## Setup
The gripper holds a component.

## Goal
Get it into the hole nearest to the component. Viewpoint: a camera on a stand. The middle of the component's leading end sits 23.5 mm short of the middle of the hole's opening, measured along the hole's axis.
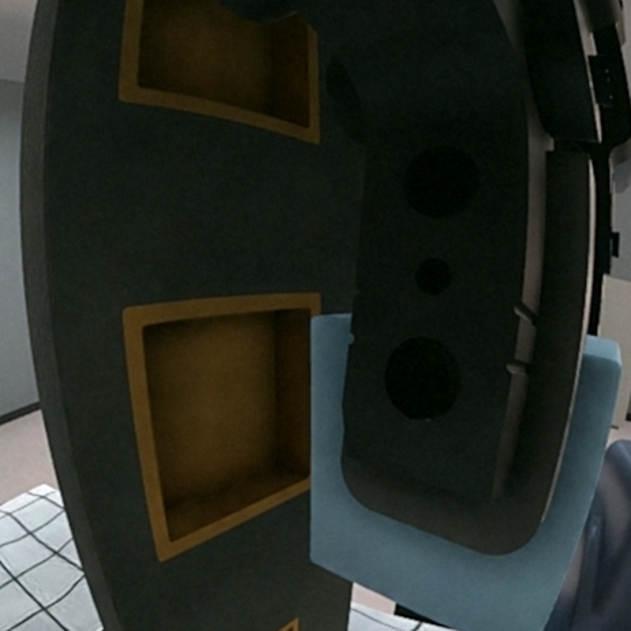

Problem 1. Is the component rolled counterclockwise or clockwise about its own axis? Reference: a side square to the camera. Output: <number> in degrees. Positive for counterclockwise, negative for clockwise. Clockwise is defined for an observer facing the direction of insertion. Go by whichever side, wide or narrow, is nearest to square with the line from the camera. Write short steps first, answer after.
Across its leading end, its midline runs from (370, 517) to (381, 311)
Square to the camera, that would run from (351, 525) to (400, 317)
So it's rolled about 20° counterclockwise
Answer: 20
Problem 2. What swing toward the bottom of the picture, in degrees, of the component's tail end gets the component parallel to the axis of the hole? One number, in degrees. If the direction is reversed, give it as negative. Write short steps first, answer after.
Leading end at (377, 421)
30 mm back along its center line: (559, 472)
If it were straight, that would be at (557, 477)
The difference has a component of 6.1 px toward the top of the picture
At about 7.37 px/mm, that's 6.1 / 7.37 = 0.8 mm
Its tail end leans asin(0.8 / 30) = 2° that way, so its leading end points toward the bottom of the picture
Answer: 2
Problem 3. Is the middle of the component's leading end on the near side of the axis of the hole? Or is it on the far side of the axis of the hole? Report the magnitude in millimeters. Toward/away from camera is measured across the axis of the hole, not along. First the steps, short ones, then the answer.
Leading end at (377, 421), hole at (242, 416)
Gap along the axis ≈ 23.5 mm
Pushed straight in, it lands at (277, 395)
Its miss has a component of 26.9 px to the far side
Scale that way ≈ 3.74 px/mm
Offset = 26.9 / 3.74 = 7.2 mm
Answer: Far side, 7.2 mm
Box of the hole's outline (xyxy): [141, 307, 311, 543]
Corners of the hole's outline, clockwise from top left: (141, 325), (311, 307), (309, 477), (169, 543)
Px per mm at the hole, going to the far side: 4.0
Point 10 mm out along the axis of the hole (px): (280, 428)
